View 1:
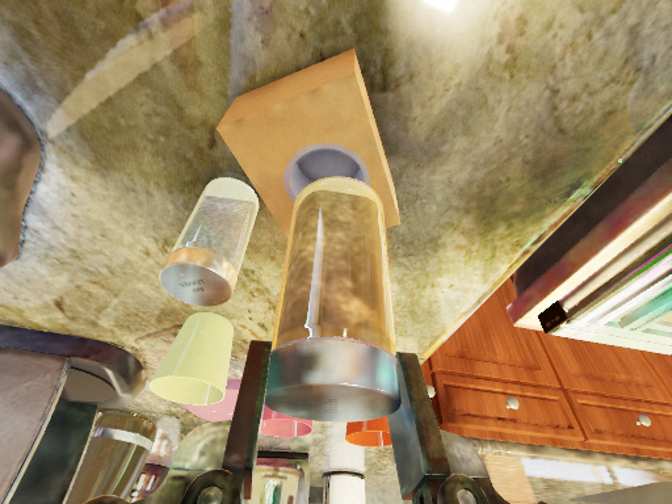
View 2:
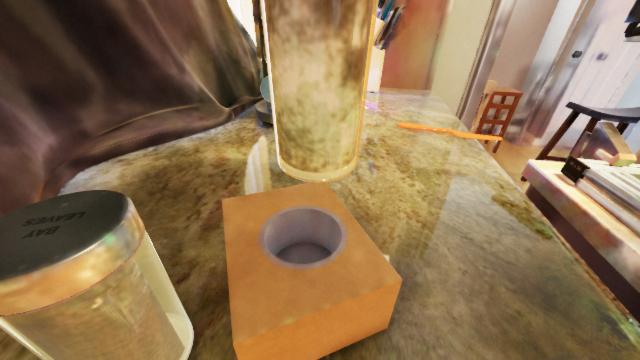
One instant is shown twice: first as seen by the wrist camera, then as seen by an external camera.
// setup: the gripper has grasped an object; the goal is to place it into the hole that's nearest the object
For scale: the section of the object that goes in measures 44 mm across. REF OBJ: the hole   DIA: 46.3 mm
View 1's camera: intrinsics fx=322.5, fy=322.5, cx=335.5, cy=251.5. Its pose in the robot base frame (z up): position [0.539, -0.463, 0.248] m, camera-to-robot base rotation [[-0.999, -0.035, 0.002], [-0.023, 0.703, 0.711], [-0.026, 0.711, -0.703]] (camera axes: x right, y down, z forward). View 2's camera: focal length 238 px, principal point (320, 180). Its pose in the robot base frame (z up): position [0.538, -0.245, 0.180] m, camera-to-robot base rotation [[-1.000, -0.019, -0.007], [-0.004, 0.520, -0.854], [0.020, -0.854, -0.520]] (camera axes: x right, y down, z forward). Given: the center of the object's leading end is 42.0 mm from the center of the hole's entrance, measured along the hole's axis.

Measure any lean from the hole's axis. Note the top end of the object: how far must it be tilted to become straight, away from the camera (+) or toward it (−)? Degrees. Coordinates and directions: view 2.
5°
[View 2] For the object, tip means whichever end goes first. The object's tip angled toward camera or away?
away
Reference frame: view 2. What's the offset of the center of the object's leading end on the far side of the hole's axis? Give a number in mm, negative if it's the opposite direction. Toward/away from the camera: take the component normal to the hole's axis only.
12.2
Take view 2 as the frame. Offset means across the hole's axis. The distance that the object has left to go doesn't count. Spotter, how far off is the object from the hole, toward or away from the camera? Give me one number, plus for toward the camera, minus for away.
-12.2 mm
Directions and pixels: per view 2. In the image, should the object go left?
Yes
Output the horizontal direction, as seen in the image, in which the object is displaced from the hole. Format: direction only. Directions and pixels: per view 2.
right
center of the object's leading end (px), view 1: (338, 209)
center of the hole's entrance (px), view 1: (326, 183)
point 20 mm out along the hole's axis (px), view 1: (325, 203)
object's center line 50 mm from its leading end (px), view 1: (335, 295)
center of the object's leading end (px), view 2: (317, 161)
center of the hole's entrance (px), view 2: (303, 232)
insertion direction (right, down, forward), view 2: [-0.02, 0.85, 0.52]
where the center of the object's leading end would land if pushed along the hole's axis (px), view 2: (316, 219)
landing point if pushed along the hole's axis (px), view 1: (340, 165)
